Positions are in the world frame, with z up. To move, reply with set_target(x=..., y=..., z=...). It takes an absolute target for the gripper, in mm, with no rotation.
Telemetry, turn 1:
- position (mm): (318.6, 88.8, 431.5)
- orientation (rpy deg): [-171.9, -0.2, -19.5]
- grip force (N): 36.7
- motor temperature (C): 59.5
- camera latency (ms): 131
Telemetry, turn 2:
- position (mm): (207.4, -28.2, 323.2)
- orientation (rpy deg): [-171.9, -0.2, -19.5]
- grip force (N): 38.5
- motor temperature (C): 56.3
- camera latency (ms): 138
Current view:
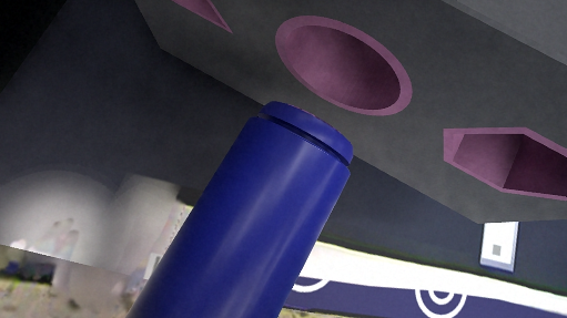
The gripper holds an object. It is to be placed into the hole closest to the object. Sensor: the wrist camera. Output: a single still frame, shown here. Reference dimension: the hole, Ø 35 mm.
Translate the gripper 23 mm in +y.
set_target(x=207.4, y=-5.2, z=323.2)
